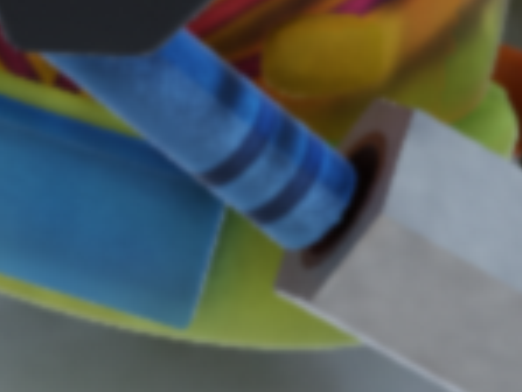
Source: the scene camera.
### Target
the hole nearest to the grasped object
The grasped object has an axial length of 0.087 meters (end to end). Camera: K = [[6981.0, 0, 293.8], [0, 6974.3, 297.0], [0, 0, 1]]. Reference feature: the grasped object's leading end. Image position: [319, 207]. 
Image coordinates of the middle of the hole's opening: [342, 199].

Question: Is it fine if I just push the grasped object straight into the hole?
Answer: Not yet. Tilt the grasped object's back end 8° toward the bottom of the picture and 11° to the far side, pivoting on its leading end. Move the grasped object 1 mm toward the top of the picture. Then slide it straight in.
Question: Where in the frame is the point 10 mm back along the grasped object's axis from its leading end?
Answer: [233, 138]
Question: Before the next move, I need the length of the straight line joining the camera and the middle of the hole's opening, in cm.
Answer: 56.2 cm
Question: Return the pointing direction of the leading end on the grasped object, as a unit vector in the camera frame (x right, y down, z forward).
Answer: [0.69, 0.54, 0.48]
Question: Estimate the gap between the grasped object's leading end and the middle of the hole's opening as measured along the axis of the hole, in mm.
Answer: 2 mm
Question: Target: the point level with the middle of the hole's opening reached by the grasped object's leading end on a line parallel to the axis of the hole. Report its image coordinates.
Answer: [335, 216]
